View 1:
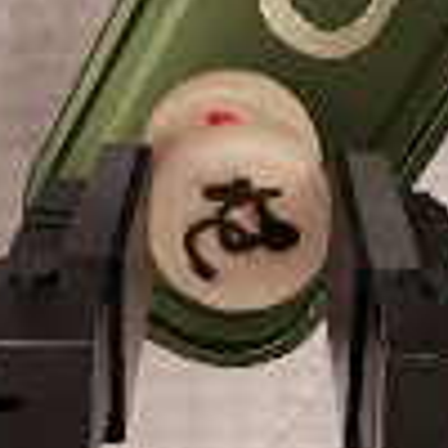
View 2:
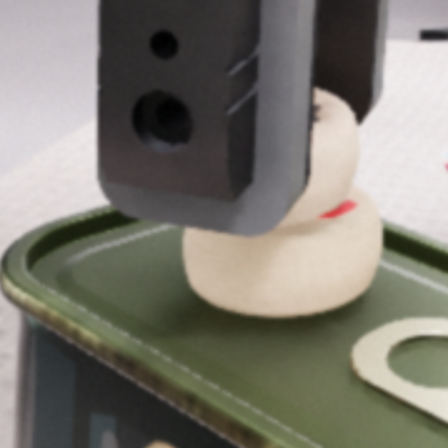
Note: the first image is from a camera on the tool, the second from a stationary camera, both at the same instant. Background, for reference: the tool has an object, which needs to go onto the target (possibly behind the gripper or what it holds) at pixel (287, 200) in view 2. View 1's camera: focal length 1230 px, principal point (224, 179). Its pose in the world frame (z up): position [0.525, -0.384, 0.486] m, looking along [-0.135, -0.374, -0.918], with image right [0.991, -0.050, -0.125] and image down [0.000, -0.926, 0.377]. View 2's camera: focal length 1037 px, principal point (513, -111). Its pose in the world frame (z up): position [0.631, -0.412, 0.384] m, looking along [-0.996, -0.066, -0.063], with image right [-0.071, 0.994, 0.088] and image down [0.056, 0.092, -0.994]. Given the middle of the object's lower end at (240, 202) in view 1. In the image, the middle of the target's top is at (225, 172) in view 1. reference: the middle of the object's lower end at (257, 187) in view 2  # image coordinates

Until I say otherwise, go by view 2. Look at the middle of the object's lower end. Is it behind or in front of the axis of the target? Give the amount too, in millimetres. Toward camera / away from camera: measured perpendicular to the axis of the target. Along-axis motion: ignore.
In front, 1.0 mm
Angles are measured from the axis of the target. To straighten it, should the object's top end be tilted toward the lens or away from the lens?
Away from the lens, 6.2 degrees.
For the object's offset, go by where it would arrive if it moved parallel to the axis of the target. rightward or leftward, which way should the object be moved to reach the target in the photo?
rightward
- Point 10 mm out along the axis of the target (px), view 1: (216, 201)
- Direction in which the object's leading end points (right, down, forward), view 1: [0.02, -0.36, 0.93]
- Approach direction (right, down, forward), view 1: [0.13, -0.38, 0.92]
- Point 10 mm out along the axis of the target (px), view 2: (293, 123)
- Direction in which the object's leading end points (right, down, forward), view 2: [-0.09, 0.98, 0.17]
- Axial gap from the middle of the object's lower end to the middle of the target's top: 2.0 mm
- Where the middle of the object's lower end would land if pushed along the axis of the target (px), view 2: (256, 203)
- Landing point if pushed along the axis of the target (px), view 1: (241, 196)
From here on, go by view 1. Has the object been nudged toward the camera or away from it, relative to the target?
Away from it
